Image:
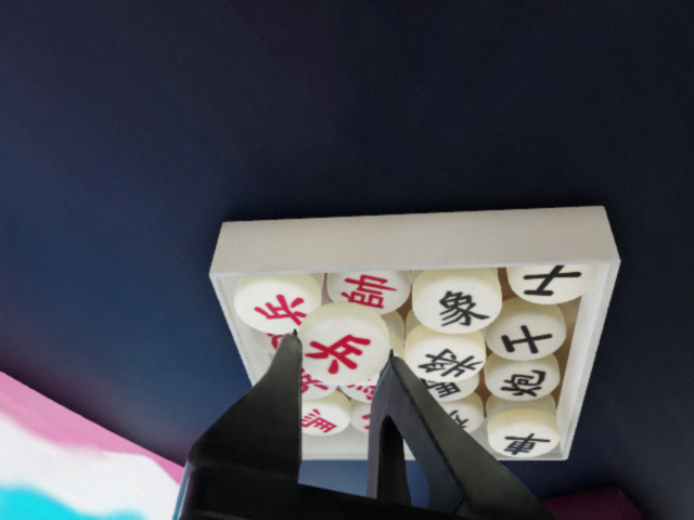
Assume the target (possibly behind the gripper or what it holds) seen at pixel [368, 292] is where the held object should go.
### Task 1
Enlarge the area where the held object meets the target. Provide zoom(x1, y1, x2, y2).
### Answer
zoom(210, 190, 460, 440)
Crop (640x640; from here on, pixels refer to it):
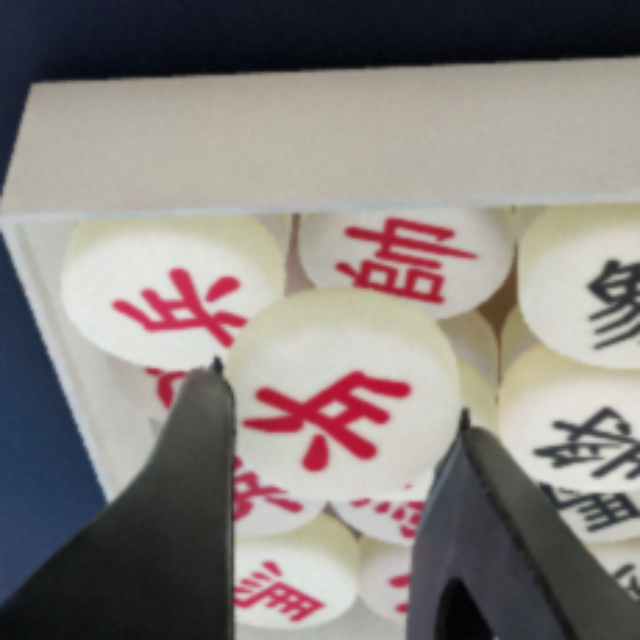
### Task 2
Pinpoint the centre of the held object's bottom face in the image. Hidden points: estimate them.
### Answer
[340, 368]
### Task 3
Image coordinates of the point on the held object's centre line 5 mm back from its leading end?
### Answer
[340, 398]
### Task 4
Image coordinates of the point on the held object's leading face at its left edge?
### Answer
[224, 366]
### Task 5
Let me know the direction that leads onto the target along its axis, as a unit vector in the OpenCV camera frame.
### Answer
[0.06, -0.73, 0.68]
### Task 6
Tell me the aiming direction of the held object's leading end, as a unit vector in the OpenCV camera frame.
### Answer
[-0.01, -0.58, 0.81]
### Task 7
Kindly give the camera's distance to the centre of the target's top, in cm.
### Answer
21.0 cm
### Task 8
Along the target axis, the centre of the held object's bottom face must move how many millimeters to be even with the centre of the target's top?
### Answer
18.4 mm
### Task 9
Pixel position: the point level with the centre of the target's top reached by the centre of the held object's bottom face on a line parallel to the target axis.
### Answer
[350, 247]
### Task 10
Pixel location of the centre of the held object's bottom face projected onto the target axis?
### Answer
[399, 383]
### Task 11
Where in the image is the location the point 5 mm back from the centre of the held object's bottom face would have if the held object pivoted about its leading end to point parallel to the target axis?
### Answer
[337, 404]
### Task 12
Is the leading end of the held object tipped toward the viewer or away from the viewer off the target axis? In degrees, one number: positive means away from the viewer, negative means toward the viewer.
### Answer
11.4
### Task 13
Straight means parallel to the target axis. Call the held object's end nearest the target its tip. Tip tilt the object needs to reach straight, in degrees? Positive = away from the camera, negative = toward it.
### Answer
-11.4°
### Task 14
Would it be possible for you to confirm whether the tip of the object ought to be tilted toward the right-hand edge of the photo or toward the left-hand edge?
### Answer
It ought to be tilted toward the right-hand edge.
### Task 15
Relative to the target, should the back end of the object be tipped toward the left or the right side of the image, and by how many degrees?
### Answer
Toward the left side, 3.7 degrees
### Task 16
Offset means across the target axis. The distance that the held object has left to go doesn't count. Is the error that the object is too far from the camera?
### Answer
No
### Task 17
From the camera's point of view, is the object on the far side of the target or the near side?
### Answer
The near side
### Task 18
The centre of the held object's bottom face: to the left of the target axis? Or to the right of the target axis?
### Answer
Left
